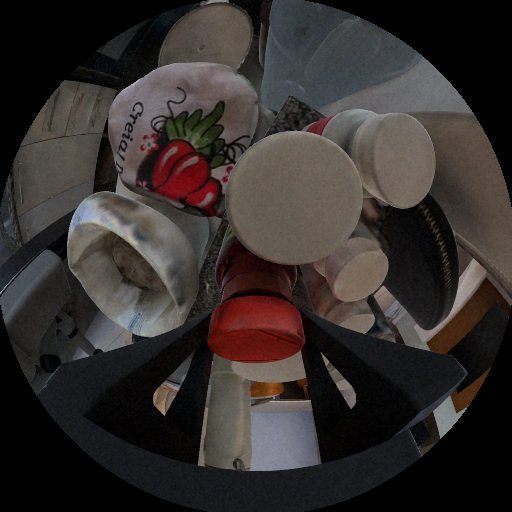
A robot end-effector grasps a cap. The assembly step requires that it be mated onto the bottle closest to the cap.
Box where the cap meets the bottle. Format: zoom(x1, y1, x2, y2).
zoom(190, 250, 340, 400)
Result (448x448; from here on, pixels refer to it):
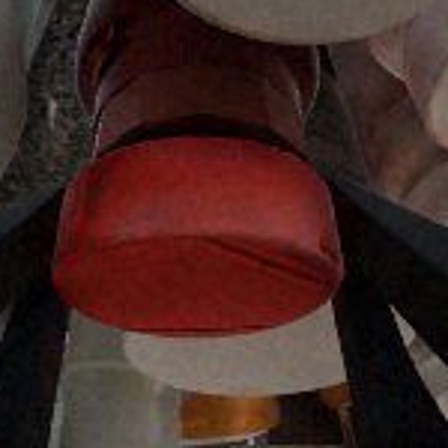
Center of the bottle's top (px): (200, 195)
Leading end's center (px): (197, 215)
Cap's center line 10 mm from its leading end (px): (197, 266)
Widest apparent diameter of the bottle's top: 224 px
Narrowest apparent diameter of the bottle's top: 137 px
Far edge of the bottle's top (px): (201, 253)
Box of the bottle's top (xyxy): [87, 115, 311, 252]
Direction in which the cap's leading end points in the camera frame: [-0.01, -0.63, 0.78]
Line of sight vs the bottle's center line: 52.2°
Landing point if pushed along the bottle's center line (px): (197, 195)
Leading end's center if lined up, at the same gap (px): (200, 215)
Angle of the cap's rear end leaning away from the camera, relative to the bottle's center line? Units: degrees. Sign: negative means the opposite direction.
5.4
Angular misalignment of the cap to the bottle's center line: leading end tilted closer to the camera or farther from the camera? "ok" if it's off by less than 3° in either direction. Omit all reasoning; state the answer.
Closer
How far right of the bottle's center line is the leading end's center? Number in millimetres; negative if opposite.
-0.6
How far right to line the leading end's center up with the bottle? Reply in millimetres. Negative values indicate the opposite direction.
0.6
